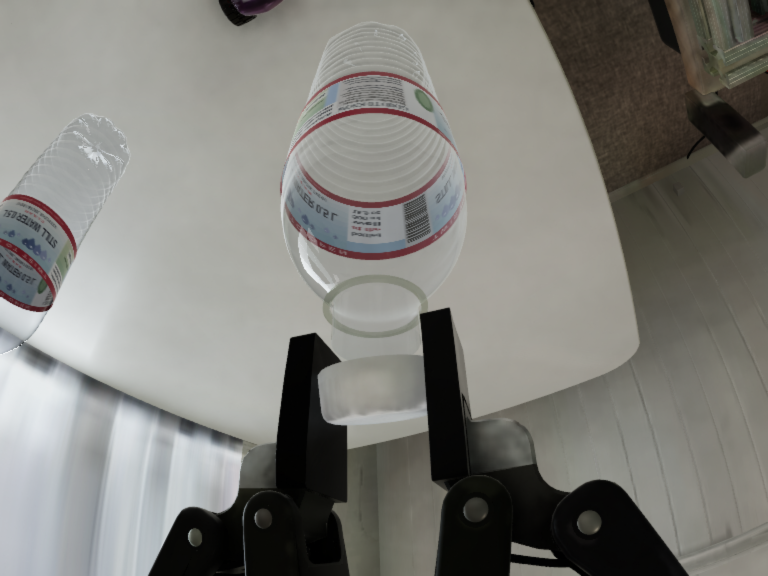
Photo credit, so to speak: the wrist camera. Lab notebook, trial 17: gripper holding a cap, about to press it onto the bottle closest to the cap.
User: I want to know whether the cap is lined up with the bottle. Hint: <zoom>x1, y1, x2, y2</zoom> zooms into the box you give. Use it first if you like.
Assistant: <zoom>280, 280, 460, 460</zoom>
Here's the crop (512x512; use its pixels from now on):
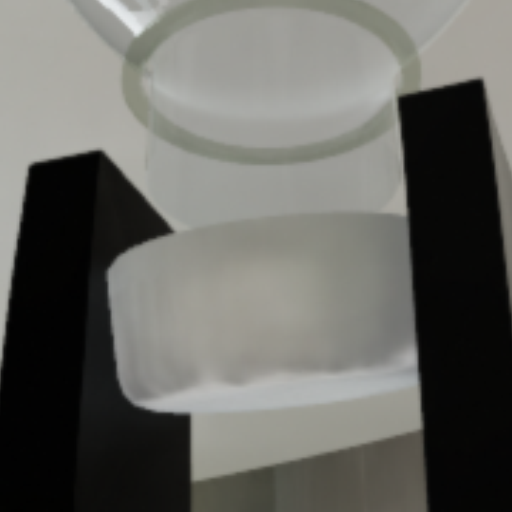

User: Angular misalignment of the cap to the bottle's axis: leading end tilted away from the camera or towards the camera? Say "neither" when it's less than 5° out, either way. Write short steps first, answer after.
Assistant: If it were straight, the cap would be seen about 63° from end-on
It's seen about 78° from end-on
Its rear end leans 78 - 63 = 15° away from the camera, so its leading end points towards the camera
=> Towards

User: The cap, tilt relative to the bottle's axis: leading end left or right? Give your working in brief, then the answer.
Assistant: Leading end at [276, 256]
10 mm back along its center line: [289, 374]
If it were straight, that would be at [279, 367]
The difference has a component of 10.0 px right
At about 12.42 px/mm, that's 10.0 / 12.42 = 0.8 mm
Its rear end leans asin(0.8 / 10) = 5° that way, so its leading end points left
=> Left

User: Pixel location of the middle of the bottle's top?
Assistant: [274, 182]

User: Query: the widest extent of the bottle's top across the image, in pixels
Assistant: 258 px

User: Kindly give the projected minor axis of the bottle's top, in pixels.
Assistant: 130 px

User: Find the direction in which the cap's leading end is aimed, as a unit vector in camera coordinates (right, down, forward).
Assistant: [-0.11, -0.91, 0.41]

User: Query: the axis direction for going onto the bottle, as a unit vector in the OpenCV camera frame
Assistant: [-0.03, -0.78, 0.62]

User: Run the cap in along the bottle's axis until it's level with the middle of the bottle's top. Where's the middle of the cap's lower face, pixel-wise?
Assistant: [274, 182]

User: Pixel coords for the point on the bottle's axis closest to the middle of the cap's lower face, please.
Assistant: [275, 256]

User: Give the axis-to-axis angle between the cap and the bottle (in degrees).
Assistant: 15°
